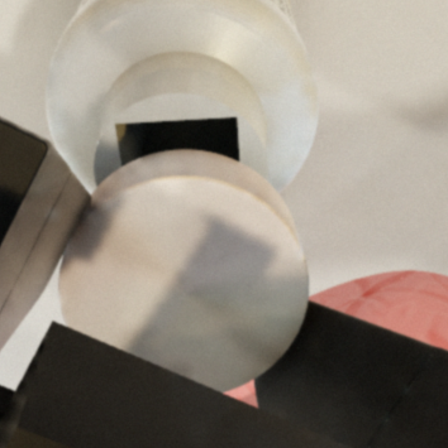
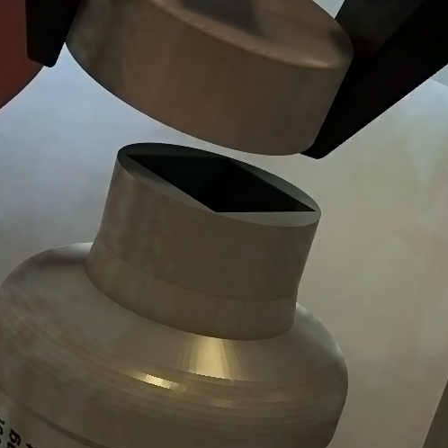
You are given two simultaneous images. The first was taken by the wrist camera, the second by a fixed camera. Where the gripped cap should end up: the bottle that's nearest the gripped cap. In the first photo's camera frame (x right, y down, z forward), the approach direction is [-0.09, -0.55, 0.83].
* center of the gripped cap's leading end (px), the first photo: (187, 258)
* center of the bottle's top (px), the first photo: (182, 173)
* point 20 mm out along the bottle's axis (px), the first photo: (179, 234)
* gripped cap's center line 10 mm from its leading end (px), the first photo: (186, 282)
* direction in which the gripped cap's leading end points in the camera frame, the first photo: [-0.10, -0.38, 0.92]
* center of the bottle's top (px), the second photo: (221, 182)
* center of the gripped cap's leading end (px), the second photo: (194, 81)
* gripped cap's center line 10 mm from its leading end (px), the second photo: (218, 20)
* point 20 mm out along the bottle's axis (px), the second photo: (258, 50)
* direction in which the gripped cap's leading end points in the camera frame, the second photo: [-0.43, 0.74, 0.52]
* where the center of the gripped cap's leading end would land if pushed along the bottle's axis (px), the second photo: (175, 155)
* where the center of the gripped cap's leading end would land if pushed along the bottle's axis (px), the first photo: (188, 222)

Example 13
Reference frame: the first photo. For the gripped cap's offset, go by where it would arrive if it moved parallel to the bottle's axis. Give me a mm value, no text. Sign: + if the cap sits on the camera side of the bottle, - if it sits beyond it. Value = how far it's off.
-10.4

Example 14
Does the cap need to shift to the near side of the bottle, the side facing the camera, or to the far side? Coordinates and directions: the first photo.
near

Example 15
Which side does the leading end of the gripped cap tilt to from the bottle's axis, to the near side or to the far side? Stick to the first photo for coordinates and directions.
far side

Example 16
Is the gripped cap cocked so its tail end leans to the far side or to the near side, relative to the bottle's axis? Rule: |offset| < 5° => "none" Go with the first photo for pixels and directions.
near side
